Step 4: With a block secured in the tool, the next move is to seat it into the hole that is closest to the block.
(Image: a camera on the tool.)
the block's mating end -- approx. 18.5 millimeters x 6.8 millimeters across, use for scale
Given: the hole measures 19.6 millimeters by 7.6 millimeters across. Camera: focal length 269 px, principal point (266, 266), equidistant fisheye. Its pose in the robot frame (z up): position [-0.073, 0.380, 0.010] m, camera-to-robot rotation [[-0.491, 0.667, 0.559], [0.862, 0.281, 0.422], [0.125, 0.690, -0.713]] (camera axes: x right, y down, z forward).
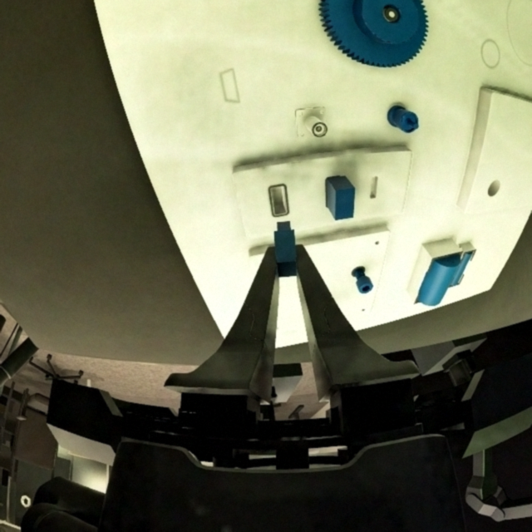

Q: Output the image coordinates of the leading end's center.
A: (285, 235)
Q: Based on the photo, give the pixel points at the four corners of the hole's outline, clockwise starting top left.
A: (271, 188), (283, 186), (286, 212), (274, 215)
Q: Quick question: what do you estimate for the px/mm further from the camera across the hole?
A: 1.4
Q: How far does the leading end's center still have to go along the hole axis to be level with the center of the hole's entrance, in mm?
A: 31.7 mm
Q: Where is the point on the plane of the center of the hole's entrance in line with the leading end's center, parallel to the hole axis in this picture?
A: (275, 204)
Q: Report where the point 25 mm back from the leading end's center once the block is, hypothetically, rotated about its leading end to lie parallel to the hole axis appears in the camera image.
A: (294, 268)
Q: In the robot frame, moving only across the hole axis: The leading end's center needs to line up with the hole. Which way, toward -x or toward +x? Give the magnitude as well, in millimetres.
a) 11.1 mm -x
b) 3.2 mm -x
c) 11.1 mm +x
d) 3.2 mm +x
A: b
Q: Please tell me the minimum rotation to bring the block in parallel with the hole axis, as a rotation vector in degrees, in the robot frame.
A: [-7, -4, 0]
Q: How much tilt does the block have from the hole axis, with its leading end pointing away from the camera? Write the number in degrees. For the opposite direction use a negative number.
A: 2
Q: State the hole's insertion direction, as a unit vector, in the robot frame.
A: [0.00, 0.00, -1.00]
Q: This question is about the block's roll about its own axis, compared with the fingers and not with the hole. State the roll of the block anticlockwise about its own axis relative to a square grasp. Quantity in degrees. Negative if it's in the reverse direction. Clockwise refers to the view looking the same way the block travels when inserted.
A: 1
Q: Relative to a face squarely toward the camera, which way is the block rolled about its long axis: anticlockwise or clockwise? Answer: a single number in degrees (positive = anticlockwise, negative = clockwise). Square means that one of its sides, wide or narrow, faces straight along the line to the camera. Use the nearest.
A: 2
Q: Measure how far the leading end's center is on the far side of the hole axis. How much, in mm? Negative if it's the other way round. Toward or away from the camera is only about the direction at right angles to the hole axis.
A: 2.0
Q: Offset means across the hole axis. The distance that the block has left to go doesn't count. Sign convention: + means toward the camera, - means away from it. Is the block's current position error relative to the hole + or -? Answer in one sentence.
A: The error is -.
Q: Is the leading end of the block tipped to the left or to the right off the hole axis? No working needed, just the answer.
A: Right
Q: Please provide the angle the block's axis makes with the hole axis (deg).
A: 8°
